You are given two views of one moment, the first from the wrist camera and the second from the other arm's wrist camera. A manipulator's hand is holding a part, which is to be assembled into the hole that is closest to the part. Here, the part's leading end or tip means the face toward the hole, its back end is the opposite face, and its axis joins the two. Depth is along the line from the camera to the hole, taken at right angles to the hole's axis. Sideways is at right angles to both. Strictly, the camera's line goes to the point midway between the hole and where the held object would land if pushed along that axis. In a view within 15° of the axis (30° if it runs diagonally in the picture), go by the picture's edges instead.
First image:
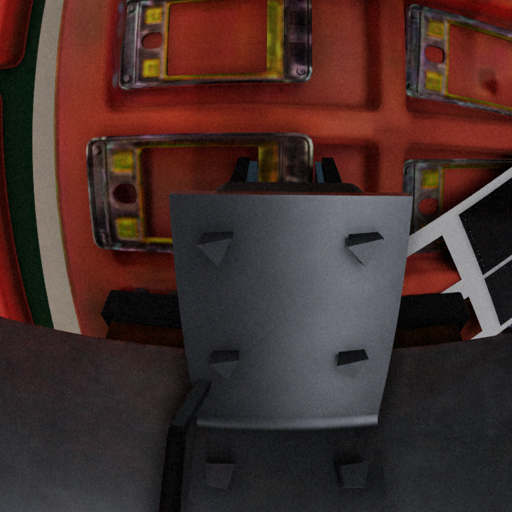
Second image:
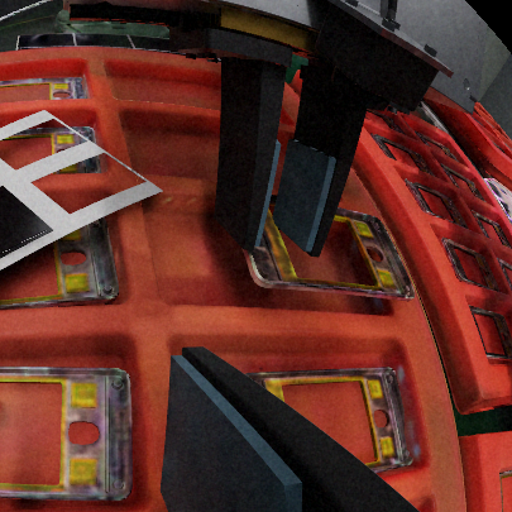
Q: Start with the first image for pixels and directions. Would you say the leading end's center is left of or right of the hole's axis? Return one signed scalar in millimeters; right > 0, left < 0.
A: -15.6
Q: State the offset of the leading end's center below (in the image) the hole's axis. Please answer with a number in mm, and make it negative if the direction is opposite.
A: -9.0
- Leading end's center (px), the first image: (193, 193)
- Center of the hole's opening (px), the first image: (236, 207)
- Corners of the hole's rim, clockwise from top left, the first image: (105, 137), (379, 136), (370, 274), (116, 268)
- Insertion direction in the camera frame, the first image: [-0.01, -0.18, 0.98]
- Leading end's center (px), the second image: (327, 248)
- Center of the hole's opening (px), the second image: (280, 248)
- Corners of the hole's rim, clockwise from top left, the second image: (138, 189), (350, 215), (394, 316), (163, 307)
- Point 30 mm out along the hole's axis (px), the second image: (309, 206)
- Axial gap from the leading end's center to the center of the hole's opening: 14.8 mm
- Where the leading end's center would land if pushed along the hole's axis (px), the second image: (312, 266)
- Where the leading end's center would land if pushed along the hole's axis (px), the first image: (201, 187)
